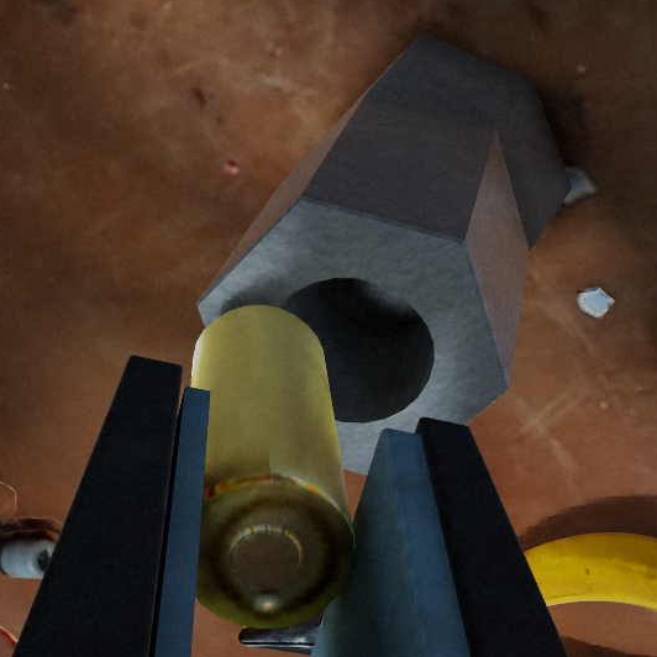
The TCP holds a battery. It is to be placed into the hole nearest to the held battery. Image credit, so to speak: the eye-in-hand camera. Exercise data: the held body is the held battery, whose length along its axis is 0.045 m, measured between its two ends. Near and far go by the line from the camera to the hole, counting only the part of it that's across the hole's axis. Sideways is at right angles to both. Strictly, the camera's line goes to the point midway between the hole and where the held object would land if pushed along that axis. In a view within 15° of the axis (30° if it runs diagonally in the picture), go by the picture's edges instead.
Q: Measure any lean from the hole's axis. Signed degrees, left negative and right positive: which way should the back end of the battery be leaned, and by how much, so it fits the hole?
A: -11°

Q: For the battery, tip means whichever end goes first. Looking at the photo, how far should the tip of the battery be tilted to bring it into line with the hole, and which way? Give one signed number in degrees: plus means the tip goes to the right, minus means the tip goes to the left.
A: 11°

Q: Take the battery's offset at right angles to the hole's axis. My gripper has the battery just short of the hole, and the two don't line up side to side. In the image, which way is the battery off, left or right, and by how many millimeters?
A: Left, 8.6 mm

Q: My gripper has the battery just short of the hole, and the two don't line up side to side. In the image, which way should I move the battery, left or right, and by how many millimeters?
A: Right, 8.6 mm

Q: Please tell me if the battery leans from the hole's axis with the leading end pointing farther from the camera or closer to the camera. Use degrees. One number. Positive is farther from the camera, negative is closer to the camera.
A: 11

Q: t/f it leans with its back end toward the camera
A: true
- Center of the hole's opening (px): (350, 348)
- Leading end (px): (258, 358)
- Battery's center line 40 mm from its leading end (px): (264, 526)
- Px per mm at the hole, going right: 9.0
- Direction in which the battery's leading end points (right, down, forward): [-0.07, -0.35, 0.93]
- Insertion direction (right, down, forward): [0.18, -0.43, 0.88]
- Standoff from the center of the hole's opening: 4.4 mm
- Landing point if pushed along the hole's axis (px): (268, 341)
